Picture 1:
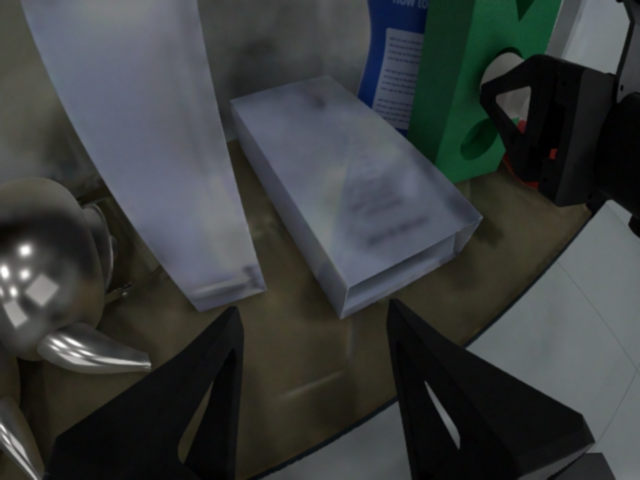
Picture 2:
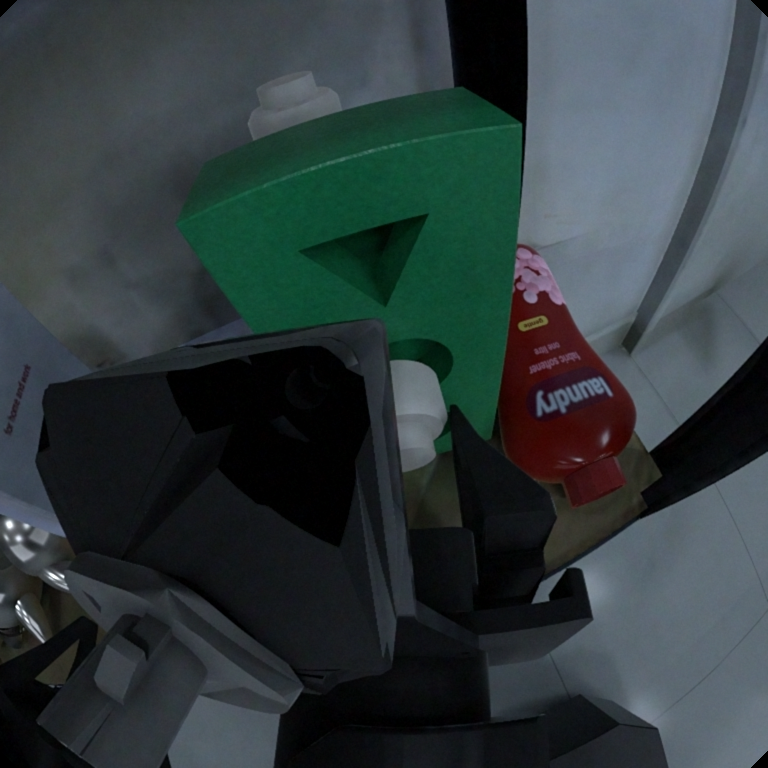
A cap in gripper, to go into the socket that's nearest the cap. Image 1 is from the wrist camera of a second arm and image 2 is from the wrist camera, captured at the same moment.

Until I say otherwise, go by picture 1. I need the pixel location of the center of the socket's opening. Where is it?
[503, 74]

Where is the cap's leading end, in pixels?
[501, 80]

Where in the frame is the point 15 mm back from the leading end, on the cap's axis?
[515, 90]

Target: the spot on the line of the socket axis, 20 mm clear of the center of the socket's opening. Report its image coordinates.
[521, 87]

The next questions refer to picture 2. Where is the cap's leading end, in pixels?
[388, 391]

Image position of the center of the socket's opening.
[404, 372]

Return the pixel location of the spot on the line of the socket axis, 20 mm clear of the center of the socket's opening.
[415, 411]

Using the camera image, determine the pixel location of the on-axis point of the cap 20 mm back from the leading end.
[397, 432]

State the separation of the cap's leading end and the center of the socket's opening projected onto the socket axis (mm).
6.7

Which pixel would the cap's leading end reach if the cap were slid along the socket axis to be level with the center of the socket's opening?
[385, 379]

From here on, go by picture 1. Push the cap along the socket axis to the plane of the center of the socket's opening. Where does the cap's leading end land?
[495, 75]

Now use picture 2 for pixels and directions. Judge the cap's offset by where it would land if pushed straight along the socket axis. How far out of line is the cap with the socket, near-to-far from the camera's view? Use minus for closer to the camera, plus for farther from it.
+1.5 mm

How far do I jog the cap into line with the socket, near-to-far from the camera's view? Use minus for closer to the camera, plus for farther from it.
-1.5 mm

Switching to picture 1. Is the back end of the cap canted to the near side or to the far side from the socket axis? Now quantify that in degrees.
1° to the near side
